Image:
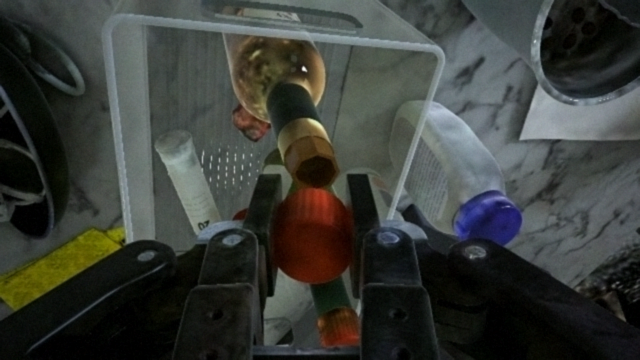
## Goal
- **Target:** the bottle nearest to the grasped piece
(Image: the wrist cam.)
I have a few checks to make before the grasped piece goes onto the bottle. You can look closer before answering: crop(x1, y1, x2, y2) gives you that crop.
crop(210, 80, 420, 290)
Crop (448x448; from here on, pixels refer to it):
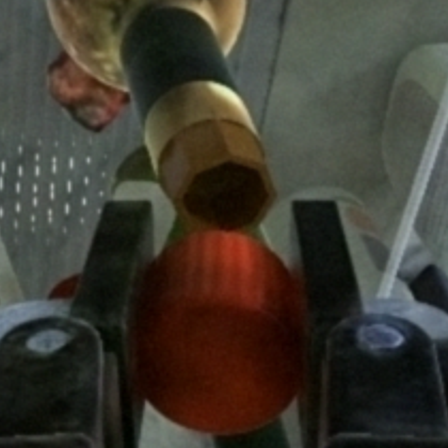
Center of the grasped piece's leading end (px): [219, 296]
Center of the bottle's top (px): [224, 199]
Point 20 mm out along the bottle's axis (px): [251, 271]
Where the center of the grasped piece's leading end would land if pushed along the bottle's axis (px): [185, 192]
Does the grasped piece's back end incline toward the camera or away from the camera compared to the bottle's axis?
Toward
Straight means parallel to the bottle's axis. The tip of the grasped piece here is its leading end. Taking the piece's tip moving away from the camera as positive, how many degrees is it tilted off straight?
13.0°
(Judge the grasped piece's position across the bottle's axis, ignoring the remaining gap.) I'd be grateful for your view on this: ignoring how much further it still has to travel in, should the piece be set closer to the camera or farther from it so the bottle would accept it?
farther
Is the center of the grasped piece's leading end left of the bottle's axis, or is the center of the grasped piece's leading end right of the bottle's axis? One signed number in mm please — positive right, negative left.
-6.1
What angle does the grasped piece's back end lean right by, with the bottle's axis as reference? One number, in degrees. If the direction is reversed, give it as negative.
-8.5
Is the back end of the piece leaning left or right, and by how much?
Left, 8.5°
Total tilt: 15.6°
